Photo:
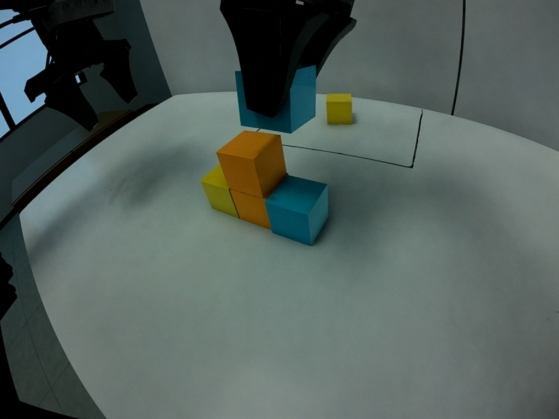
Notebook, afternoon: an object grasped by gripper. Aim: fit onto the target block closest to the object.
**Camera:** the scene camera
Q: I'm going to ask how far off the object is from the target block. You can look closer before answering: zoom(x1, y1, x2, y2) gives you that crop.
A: zoom(230, 80, 390, 240)
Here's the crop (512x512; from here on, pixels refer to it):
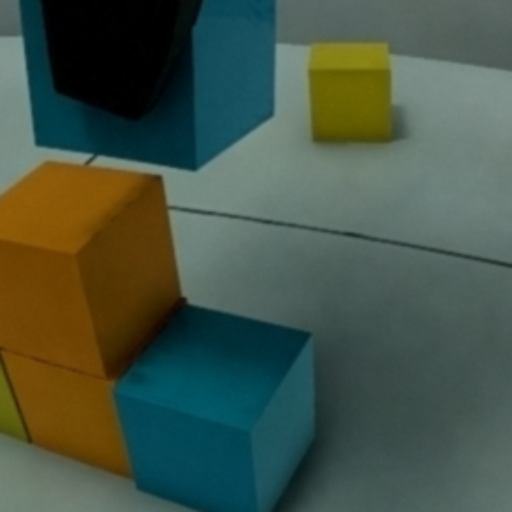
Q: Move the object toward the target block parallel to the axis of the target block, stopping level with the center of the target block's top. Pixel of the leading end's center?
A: (193, 342)
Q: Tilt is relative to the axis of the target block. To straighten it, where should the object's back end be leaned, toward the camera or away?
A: It should be leaned toward the camera.
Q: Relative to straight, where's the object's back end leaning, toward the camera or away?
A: It's leaning away from the camera.
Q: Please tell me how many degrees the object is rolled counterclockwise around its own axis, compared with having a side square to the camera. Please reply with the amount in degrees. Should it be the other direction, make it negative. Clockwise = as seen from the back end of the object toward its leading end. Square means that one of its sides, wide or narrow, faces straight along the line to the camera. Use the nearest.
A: -31
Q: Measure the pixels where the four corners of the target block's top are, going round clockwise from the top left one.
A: (183, 302), (313, 332), (250, 431), (109, 390)
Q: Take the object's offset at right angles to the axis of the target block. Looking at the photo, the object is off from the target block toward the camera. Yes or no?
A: No
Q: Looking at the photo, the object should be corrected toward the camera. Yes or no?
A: Yes
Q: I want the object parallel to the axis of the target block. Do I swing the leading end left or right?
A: Right
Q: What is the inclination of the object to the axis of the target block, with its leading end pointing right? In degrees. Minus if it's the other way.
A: -6
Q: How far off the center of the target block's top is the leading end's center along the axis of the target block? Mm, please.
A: 63.3 mm
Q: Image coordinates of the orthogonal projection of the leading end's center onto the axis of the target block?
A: (182, 140)
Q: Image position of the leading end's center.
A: (158, 128)
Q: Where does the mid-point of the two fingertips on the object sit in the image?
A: (151, 70)
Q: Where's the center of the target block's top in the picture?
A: (213, 360)
